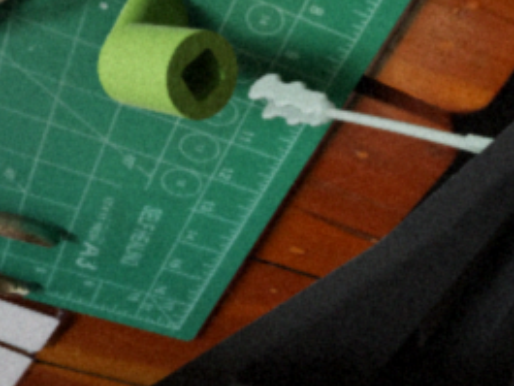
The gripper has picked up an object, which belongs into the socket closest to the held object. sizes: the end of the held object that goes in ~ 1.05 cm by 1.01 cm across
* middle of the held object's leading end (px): [263, 94]
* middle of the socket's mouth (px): [203, 75]
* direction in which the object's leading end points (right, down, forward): [-0.65, -0.13, 0.75]
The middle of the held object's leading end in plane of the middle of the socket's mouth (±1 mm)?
no
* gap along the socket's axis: 28 mm
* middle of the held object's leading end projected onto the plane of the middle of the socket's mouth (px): [202, 83]
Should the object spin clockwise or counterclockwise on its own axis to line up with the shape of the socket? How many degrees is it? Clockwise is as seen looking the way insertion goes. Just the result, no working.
clockwise, 1°
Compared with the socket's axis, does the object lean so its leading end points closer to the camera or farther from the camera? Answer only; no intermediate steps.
farther
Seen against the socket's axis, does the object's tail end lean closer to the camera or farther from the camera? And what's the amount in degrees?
closer, 11°
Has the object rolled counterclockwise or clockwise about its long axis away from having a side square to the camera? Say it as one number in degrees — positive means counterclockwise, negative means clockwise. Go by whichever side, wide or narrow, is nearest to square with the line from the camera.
-34
